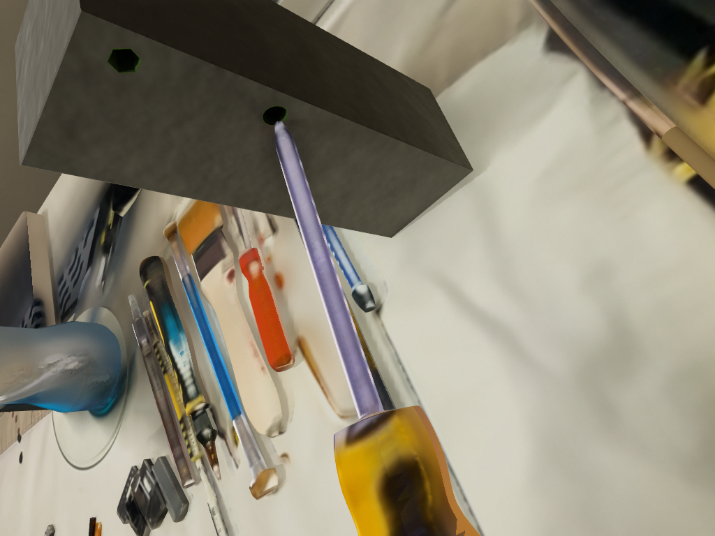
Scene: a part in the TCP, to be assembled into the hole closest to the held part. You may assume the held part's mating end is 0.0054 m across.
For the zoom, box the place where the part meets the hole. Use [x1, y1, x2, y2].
[200, 80, 340, 220]
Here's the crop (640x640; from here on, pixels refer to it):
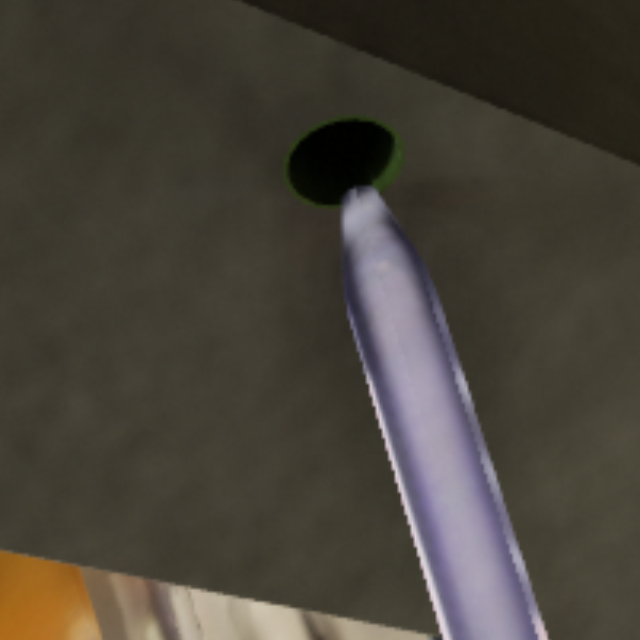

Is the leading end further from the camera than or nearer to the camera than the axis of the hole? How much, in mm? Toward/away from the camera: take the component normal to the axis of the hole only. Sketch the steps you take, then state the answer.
Leading end at (360, 198), hole at (344, 163)
Gap along the axis ≈ 1.0 mm
Pushed straight in, it lands at (356, 186)
Its miss has a component of 25.4 px further from the camera
Scale that way ≈ 12.39 px/mm
Offset = 25.4 / 12.39 = 2.1 mm
So: 2.1 mm further

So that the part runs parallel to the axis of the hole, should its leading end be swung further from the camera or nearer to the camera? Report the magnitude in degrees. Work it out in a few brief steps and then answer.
Leading end at (360, 198)
20 mm back along its center line: (446, 473)
If it were straight, that would be at (450, 462)
The difference has a component of 9.5 px further from the camera
At about 10.93 px/mm, that's 9.5 / 10.93 = 0.9 mm
Its tail end leans asin(0.9 / 20) = 3° that way, so its leading end points nearer to the camera
So: 3° further

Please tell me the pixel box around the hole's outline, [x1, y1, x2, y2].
[287, 119, 400, 205]

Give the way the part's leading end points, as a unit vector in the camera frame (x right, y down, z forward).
[-0.30, -0.87, 0.38]

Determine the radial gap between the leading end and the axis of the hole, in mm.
2.1
